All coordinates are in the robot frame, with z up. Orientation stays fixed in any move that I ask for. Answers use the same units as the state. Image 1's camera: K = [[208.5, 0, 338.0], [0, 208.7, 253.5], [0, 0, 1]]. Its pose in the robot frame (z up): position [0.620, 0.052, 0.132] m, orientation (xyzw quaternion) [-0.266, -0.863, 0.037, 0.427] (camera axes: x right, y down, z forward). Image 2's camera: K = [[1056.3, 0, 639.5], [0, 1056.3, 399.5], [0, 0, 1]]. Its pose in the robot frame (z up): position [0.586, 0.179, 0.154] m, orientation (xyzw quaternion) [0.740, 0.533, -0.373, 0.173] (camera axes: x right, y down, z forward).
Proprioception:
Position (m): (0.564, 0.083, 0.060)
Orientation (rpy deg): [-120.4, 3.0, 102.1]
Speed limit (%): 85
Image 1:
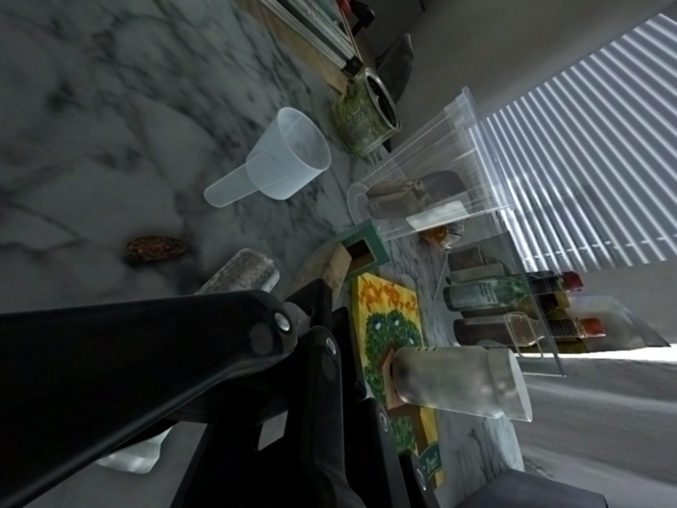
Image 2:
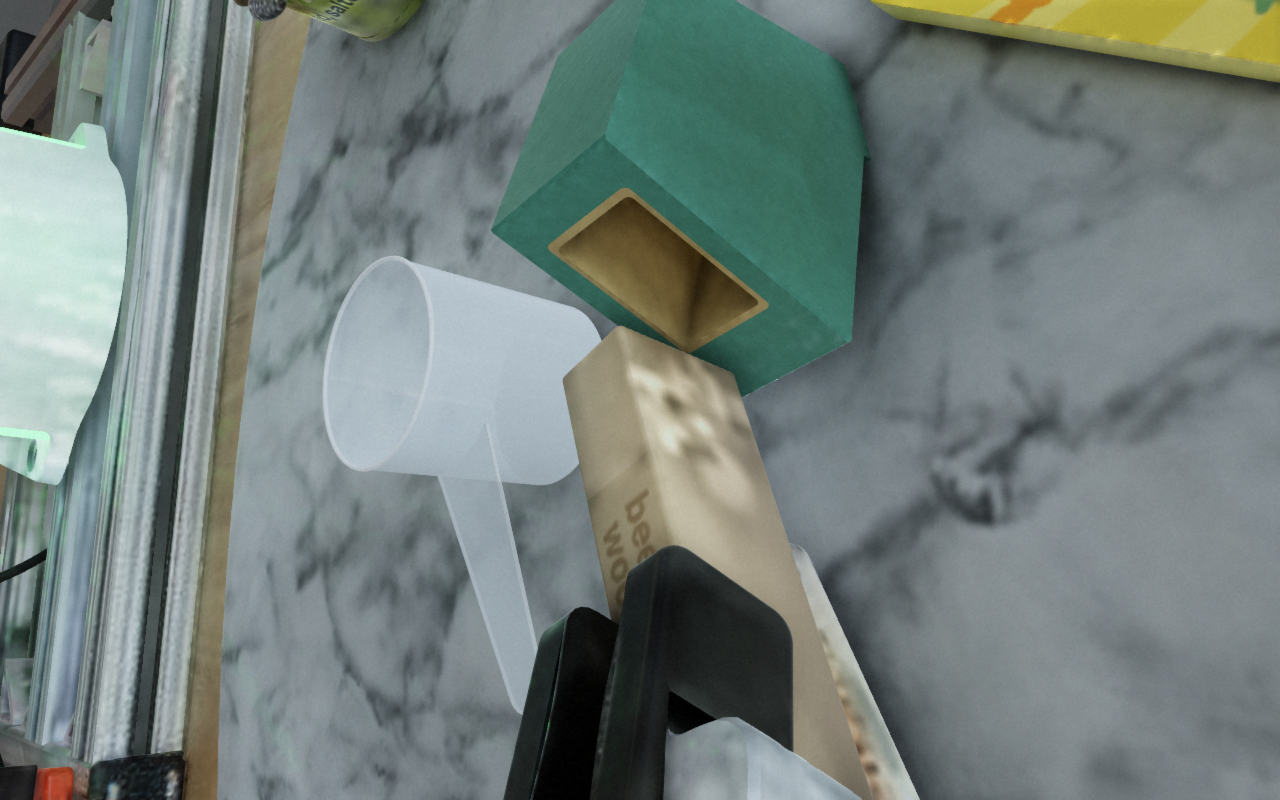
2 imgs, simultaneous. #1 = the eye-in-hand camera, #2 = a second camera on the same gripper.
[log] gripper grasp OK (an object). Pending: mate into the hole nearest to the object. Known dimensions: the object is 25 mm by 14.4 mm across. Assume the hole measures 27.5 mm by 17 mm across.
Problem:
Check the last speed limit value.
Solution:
85%

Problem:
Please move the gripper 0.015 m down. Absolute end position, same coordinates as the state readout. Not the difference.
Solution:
(0.564, 0.083, 0.045)
